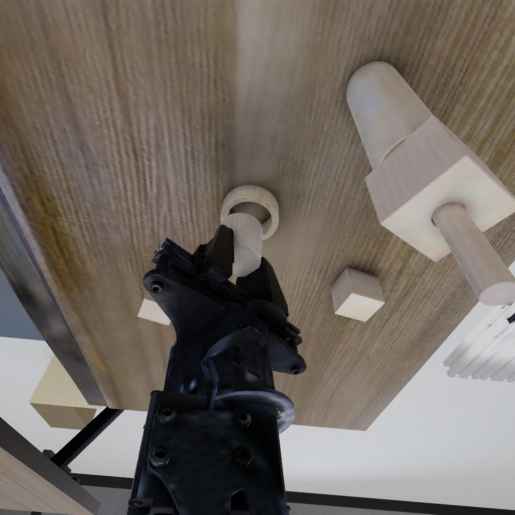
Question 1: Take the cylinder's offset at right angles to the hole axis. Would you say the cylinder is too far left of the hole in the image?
Yes
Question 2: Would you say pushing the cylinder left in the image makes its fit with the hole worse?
Yes
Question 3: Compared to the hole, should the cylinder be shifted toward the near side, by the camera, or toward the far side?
Toward the far side, 2 mm.
